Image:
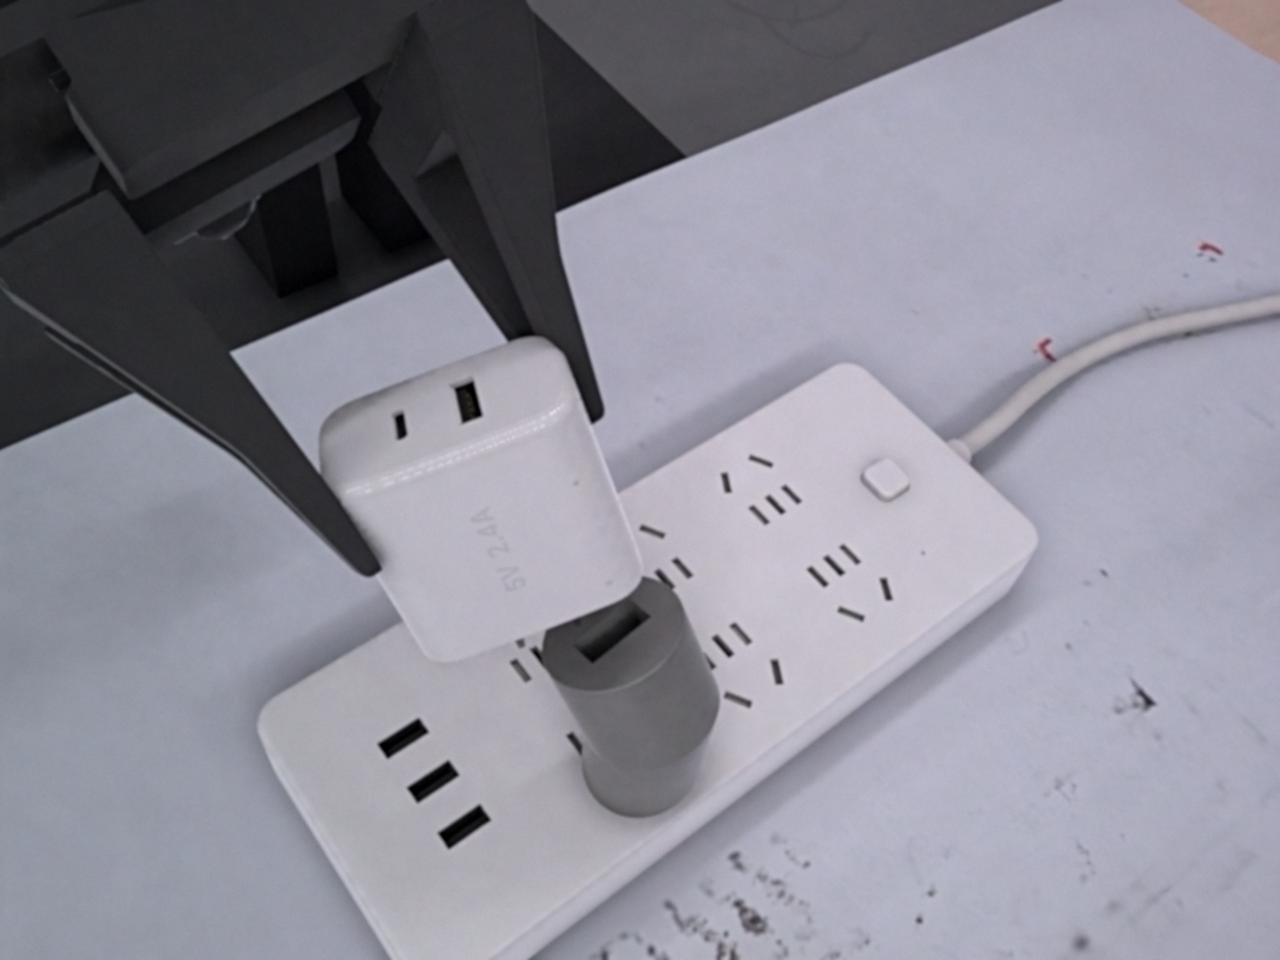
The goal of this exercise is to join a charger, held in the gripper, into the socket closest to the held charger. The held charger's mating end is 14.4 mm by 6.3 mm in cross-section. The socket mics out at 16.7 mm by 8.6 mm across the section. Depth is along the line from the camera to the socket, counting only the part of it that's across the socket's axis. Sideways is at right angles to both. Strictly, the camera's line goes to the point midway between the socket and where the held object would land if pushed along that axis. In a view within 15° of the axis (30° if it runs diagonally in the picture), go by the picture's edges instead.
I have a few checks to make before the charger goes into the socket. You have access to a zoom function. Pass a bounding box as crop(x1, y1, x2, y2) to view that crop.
crop(440, 410, 790, 760)
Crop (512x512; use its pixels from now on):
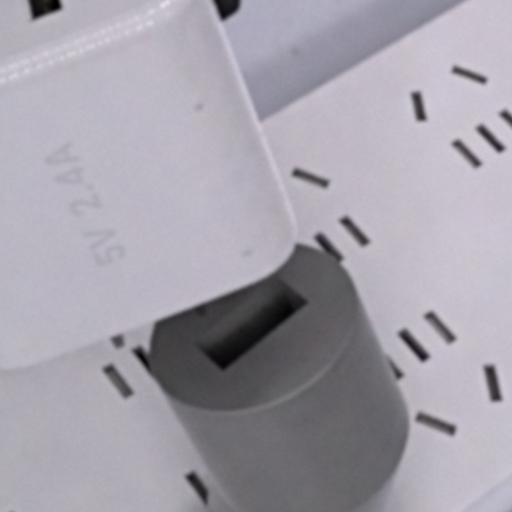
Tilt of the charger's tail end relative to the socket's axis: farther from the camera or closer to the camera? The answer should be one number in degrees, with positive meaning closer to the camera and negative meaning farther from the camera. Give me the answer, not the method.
4
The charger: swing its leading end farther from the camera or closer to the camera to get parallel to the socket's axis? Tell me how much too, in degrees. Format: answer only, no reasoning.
4 degrees closer
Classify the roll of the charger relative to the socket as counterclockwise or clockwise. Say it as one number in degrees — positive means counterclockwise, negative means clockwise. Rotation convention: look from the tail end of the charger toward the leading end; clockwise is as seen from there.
-23
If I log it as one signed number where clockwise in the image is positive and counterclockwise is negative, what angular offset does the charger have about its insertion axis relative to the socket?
23°
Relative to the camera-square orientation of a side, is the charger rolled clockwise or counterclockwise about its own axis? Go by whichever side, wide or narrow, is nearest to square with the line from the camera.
clockwise
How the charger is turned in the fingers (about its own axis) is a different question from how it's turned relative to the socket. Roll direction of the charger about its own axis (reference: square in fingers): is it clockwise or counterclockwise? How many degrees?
22 degrees clockwise
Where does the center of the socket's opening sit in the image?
(250, 322)
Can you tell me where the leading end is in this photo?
(161, 325)
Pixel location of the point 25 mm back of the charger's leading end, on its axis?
(107, 216)
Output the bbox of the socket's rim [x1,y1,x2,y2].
[192, 275, 309, 371]
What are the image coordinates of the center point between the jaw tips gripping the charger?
(65, 124)
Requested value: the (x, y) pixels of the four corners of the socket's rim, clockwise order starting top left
(192, 343), (277, 275), (309, 302), (222, 371)
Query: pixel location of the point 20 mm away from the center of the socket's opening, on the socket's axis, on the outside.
(205, 233)
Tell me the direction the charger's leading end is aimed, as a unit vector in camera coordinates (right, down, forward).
[0.25, 0.69, 0.68]
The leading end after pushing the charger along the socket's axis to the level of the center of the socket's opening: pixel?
(172, 344)
